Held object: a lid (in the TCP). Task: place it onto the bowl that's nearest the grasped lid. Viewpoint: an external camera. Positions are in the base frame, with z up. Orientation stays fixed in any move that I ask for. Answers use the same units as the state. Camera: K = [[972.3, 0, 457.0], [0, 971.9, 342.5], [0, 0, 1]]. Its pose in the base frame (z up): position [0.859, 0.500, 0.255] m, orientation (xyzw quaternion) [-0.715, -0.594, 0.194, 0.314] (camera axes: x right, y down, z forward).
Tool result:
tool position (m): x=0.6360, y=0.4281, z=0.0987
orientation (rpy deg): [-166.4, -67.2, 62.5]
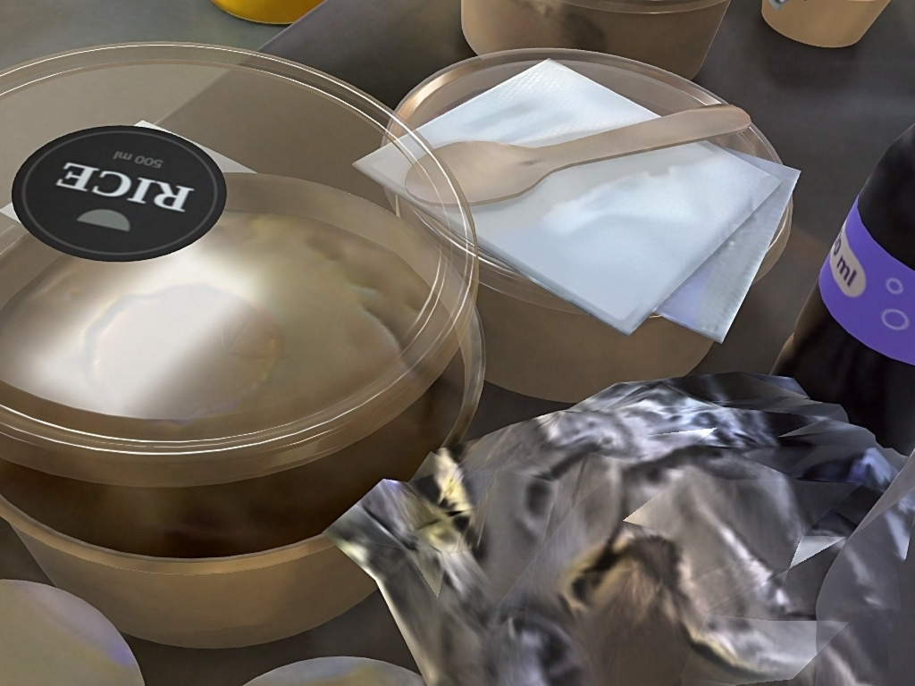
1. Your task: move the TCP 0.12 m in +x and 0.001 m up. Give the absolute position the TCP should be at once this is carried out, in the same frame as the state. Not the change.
x=0.7560, y=0.4281, z=0.0997
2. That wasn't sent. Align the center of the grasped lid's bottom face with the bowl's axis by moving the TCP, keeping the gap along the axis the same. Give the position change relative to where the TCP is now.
x=0.0054, y=0.0059, z=0.0000
